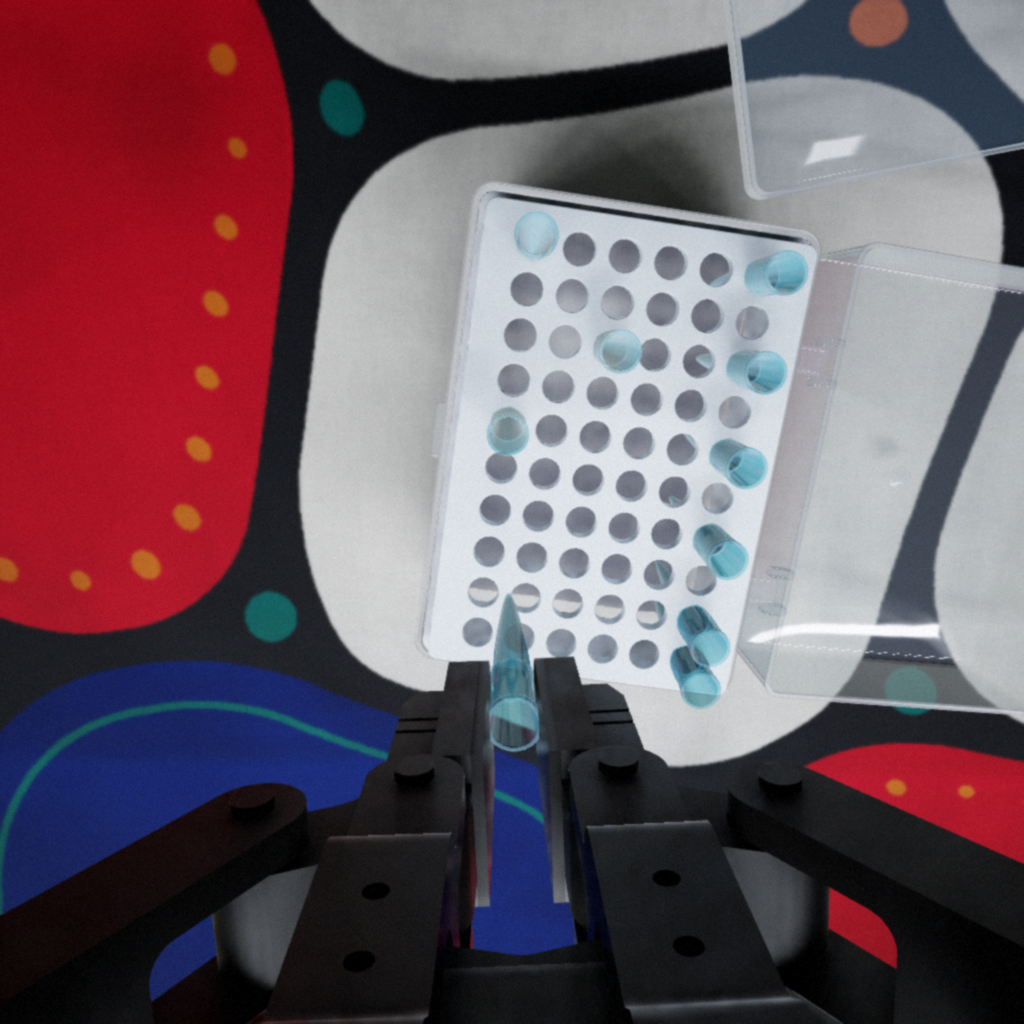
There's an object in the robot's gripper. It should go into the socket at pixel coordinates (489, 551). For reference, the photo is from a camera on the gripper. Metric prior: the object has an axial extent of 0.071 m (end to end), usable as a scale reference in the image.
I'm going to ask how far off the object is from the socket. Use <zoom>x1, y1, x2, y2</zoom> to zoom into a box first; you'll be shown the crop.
<zoom>420, 520, 590, 690</zoom>
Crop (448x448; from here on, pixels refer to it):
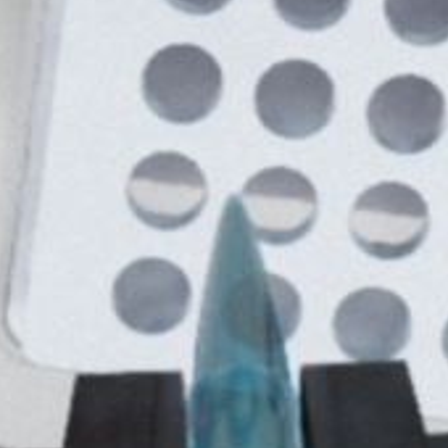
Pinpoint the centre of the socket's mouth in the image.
(182, 83)
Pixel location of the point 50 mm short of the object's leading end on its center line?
(243, 408)
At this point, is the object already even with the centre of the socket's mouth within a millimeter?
No
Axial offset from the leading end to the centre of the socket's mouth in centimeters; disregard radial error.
1.22 cm
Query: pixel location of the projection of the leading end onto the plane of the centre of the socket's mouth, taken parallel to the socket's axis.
(232, 160)
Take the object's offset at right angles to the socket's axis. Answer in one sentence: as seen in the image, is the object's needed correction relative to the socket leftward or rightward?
Its needed correction is leftward.
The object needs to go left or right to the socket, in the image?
Left
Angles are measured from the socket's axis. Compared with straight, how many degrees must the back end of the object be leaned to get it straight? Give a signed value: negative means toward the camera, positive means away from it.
+2°
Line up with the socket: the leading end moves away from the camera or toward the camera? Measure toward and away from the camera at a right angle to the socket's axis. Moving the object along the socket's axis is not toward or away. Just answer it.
Toward
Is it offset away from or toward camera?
Away
